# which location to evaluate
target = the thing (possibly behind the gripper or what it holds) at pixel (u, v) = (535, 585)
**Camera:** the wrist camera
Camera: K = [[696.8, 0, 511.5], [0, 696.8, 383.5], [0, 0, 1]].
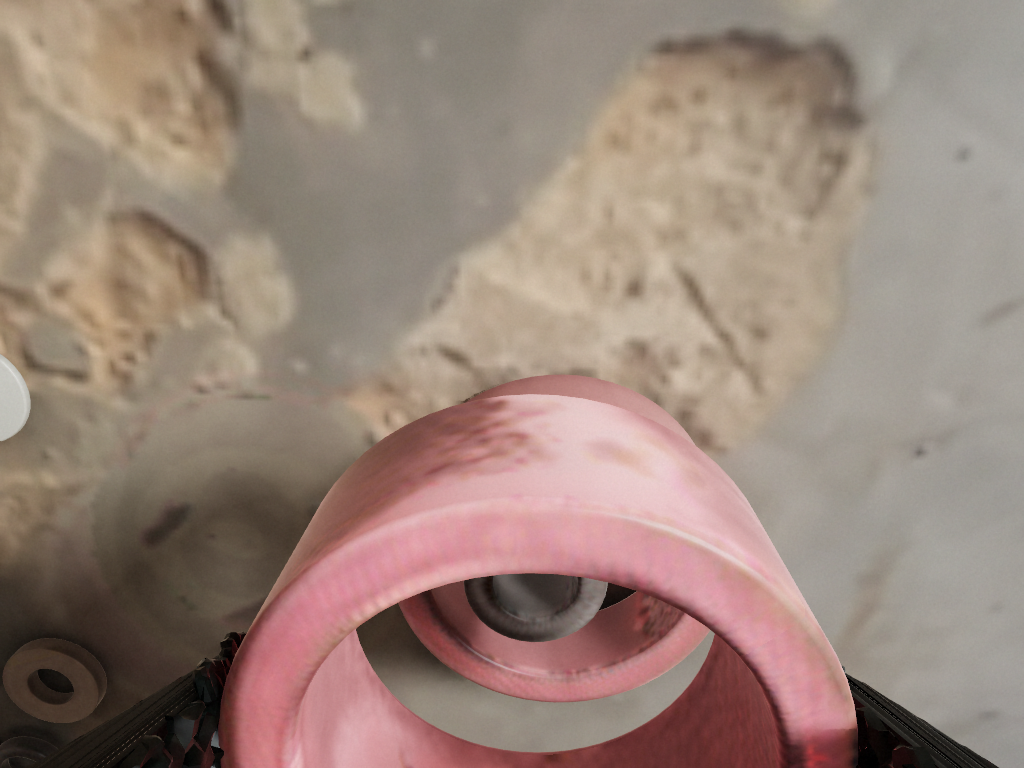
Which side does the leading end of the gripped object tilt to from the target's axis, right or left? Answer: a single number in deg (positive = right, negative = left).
1
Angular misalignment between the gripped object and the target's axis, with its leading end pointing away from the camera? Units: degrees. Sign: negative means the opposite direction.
1
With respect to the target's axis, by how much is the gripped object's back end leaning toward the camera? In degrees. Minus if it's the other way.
1
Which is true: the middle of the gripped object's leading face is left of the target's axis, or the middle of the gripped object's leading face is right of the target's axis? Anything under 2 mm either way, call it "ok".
ok
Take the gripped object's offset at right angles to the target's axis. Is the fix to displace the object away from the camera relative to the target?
Yes
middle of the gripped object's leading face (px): (533, 612)
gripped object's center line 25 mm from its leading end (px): (533, 753)
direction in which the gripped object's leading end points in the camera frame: [0.03, -0.34, 0.94]
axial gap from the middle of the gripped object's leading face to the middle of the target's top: 28.1 mm
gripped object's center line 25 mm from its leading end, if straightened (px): (536, 755)
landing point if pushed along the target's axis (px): (532, 512)
